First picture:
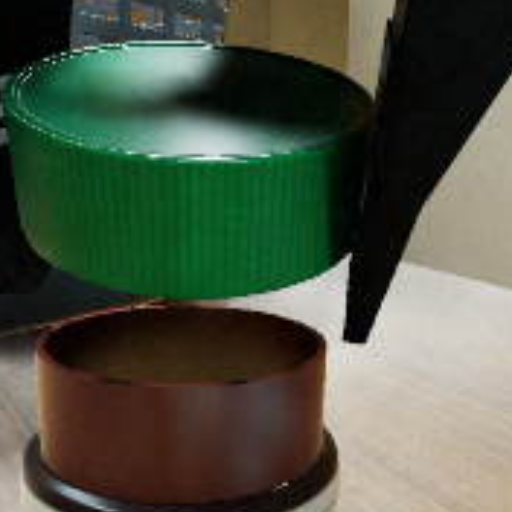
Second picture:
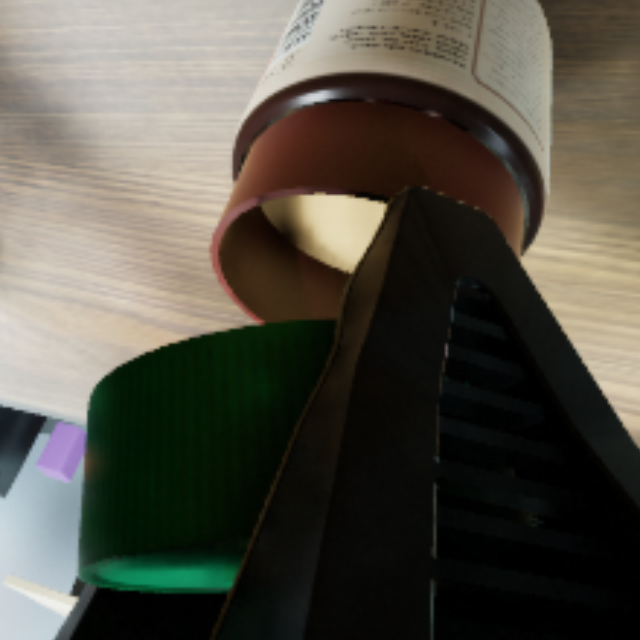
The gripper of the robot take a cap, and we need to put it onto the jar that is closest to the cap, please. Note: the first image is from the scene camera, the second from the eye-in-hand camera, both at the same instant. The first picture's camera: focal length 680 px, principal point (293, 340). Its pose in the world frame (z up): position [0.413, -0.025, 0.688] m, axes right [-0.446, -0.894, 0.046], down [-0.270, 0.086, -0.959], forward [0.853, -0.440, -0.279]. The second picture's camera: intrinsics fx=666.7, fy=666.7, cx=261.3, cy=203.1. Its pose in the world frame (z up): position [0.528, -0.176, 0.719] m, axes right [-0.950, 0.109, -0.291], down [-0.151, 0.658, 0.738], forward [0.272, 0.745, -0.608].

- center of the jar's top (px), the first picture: (186, 337)
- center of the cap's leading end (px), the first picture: (196, 207)
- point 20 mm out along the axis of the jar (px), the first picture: (186, 241)
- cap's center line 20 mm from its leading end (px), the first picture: (196, 110)
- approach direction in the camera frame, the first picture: [-0.05, 0.96, 0.28]
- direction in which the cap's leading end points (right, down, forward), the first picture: [-0.08, 0.80, 0.60]
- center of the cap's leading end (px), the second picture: (297, 404)
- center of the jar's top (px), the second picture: (354, 292)
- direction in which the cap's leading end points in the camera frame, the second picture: [-0.06, -0.82, 0.57]
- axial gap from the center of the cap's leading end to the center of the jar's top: 26 mm
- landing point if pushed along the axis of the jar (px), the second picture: (332, 278)
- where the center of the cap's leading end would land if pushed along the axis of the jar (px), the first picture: (196, 331)
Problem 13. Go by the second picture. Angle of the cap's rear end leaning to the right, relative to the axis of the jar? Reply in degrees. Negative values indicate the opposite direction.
20.4
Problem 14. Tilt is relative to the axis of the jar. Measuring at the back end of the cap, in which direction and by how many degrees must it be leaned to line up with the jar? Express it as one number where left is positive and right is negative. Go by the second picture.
+20.4°
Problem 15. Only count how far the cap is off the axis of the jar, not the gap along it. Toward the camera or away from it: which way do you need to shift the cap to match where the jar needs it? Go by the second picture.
Away
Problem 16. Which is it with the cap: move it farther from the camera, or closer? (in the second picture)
Move it farther from the camera, 3 mm.
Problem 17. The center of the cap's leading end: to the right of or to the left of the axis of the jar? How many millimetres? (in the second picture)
left, 5 mm
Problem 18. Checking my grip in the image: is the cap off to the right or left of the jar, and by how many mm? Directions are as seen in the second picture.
Left, 5 mm
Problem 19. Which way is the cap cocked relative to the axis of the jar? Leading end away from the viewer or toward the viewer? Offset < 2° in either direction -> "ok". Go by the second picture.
toward
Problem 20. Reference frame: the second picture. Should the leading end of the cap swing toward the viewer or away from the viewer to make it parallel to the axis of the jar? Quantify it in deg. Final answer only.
away, 4.2°
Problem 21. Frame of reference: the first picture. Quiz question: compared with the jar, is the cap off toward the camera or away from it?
Away from it
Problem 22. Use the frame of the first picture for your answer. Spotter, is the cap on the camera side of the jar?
No
